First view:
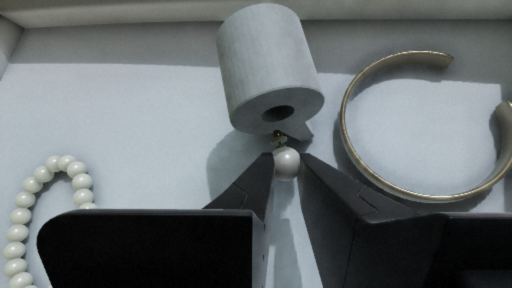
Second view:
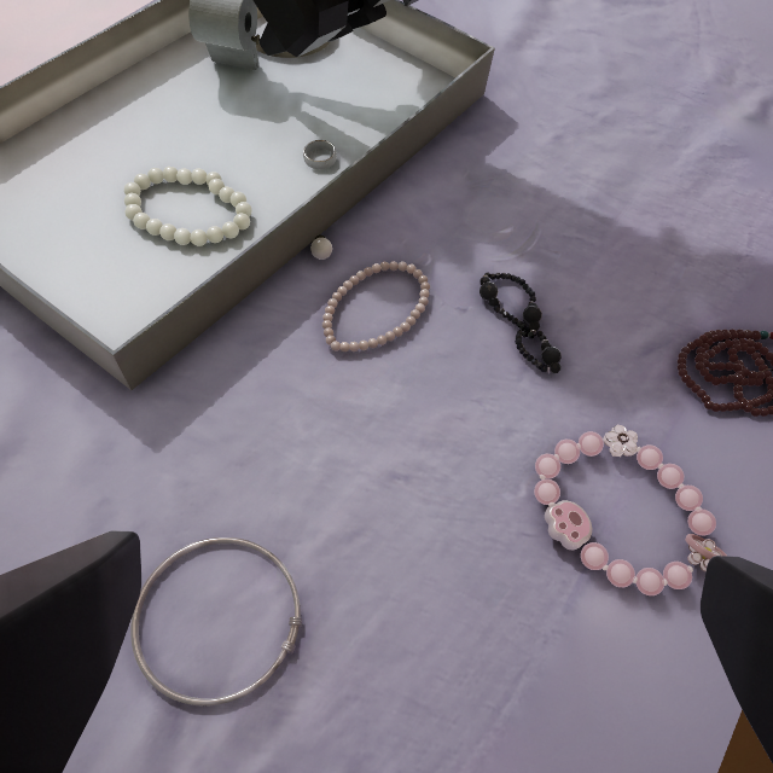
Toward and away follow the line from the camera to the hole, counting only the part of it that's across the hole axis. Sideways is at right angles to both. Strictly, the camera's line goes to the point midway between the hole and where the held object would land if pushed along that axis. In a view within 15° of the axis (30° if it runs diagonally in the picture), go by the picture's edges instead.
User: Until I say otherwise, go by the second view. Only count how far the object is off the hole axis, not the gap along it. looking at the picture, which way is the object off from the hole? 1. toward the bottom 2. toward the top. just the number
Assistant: 1

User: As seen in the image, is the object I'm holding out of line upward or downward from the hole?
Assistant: downward

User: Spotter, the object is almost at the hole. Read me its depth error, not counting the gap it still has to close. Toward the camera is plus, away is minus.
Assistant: -2 mm

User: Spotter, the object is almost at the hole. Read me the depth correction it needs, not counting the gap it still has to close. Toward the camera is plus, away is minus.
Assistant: +2 mm

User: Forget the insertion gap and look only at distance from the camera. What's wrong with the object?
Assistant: Too far from the camera.
